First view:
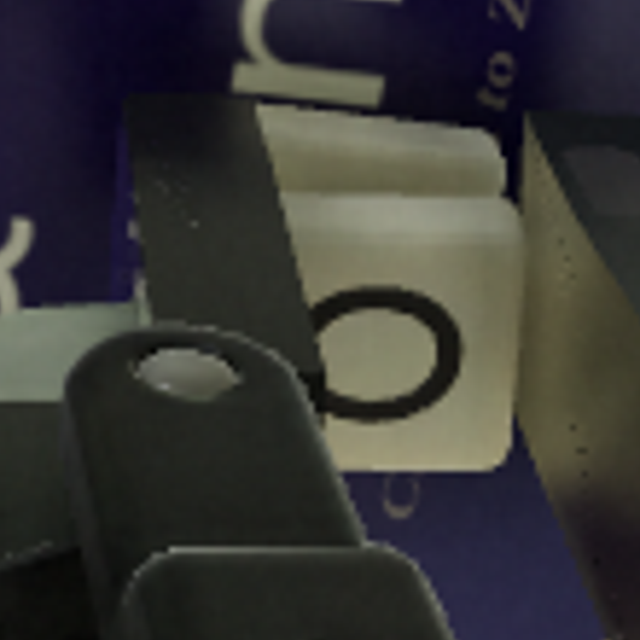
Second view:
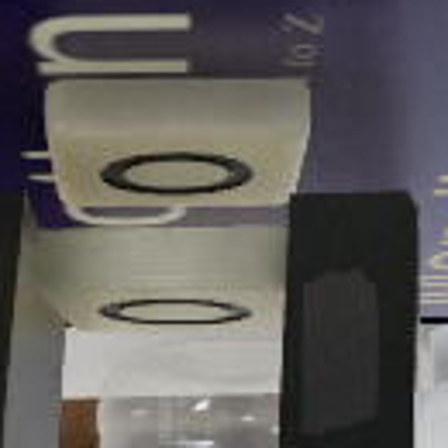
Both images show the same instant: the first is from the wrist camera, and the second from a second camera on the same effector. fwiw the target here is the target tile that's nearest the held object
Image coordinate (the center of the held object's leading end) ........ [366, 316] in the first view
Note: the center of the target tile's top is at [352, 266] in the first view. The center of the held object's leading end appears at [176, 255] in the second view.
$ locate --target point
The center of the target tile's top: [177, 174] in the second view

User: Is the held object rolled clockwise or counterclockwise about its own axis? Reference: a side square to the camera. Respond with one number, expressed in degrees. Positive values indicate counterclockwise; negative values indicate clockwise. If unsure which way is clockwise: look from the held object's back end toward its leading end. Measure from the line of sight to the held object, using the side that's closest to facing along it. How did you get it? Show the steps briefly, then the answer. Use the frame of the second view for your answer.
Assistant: Across its leading end, its midline runs from [51, 257] to [304, 254]
Square to the camera, that would run from [49, 253] to [304, 257]
So it's rolled about 8° counterclockwise
=> 8
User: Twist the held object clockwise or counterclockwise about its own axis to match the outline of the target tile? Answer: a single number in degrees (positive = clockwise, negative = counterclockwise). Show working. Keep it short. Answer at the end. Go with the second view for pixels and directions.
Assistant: Across its leading end, its midline runs from [51, 257] to [304, 254]
Matched to the target tile, that would run from [49, 253] to [304, 257]
So it's rolled about 8° counterclockwise
=> 8
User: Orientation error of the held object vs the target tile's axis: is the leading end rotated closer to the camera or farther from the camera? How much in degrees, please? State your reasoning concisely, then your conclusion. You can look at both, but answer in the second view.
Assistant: If it were straight, the held object would be seen about 75° from end-on
It's seen about 78° from end-on
Its back end leans 78 - 75 = 3° farther from the camera, so its leading end points closer to the camera
=> closer, 3°
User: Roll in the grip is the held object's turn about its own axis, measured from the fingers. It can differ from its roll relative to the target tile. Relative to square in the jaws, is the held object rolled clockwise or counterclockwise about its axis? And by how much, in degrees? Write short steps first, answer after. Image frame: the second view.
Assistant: Across its leading end, its midline runs from [51, 257] to [304, 254]
Square in the fingers, that would run from [50, 256] to [304, 255]
So it's rolled about 2° counterclockwise
=> counterclockwise, 2°
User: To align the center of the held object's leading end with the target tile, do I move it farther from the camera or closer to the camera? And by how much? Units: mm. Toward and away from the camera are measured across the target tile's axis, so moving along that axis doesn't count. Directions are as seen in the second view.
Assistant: farther, 0.2 mm
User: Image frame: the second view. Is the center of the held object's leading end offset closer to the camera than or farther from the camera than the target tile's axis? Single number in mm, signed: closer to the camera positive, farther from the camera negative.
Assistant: 0.2
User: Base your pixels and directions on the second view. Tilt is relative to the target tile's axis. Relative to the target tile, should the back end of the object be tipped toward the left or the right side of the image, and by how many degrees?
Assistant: Toward the right side, 2 degrees
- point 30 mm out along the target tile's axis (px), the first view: [434, 544]
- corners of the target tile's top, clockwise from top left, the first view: [239, 127], [515, 159], [459, 399], [192, 370]
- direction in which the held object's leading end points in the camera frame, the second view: [0.01, -0.98, 0.20]
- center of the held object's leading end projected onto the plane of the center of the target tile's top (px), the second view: [175, 173]
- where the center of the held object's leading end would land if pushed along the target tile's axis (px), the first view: [351, 263]
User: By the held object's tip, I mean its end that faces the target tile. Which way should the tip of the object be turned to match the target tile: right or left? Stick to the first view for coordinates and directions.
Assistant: Left
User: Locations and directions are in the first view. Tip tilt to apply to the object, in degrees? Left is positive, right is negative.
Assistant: +2°
